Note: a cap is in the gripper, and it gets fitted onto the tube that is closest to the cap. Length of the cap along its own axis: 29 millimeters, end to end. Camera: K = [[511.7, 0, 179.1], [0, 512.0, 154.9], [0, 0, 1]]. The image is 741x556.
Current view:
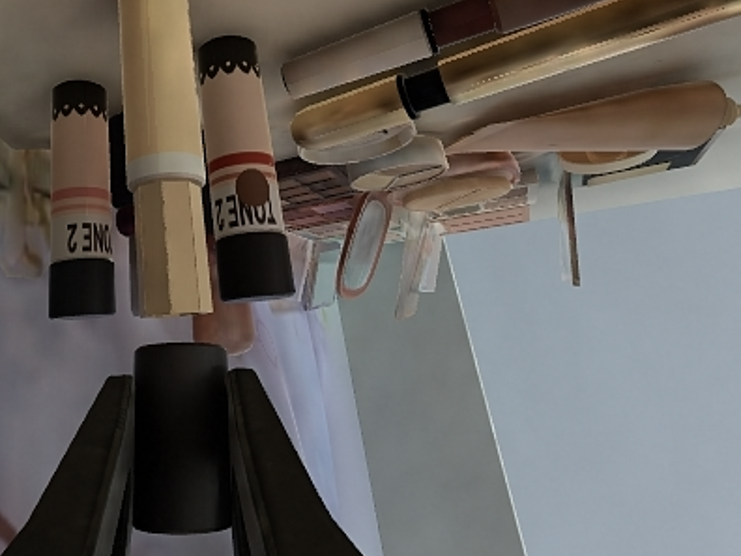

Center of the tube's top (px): (176, 315)
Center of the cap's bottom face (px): (180, 348)
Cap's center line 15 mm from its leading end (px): (181, 433)
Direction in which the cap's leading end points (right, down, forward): [-0.01, -0.89, 0.46]
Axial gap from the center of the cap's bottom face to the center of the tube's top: 6 mm
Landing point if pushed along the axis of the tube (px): (178, 316)
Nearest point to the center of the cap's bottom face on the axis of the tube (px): (179, 348)
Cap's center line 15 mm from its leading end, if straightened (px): (187, 432)
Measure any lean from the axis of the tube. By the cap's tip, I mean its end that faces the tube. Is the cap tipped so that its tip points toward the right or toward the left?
Its tip points toward the right.
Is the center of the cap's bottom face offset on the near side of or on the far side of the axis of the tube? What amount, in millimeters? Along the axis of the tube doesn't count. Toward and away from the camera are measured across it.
Hard to tell from this view: somewhere between 5 mm to the near side and 25 mm to the far side. I'd look again from closer, or from another side.
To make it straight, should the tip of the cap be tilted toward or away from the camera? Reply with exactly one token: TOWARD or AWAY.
TOWARD
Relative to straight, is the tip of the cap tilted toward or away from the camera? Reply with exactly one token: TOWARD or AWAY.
AWAY
